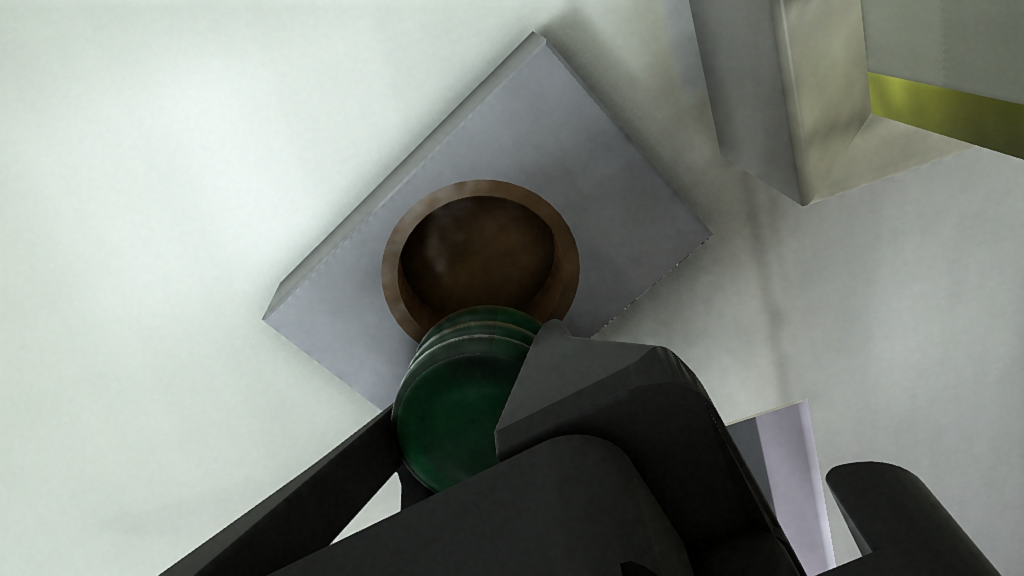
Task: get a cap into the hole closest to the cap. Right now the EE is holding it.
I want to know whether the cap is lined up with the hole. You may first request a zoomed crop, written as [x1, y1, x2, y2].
[300, 0, 860, 560]
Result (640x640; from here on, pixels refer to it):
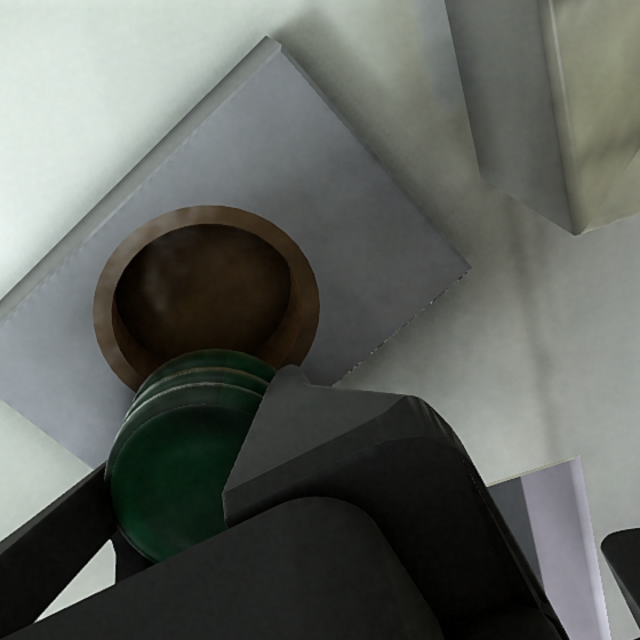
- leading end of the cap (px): (218, 431)
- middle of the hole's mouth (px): (208, 315)
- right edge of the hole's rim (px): (302, 301)
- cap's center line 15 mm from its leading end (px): (212, 471)
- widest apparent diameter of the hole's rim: 191 px
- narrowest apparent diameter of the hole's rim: 174 px
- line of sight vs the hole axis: 24°
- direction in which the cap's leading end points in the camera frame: [0.05, -0.34, 0.94]
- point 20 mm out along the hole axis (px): (216, 364)
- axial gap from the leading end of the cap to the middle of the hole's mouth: 7.0 mm
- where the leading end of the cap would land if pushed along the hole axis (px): (215, 412)
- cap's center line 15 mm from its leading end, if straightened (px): (225, 477)
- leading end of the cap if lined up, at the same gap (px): (210, 331)

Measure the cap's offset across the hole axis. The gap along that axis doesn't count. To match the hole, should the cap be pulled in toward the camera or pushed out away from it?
Pulled in

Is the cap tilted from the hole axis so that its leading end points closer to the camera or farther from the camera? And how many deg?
6° farther

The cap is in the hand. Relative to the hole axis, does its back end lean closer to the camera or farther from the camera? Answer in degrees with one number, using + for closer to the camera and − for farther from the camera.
6

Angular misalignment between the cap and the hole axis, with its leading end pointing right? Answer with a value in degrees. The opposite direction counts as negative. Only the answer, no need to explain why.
8
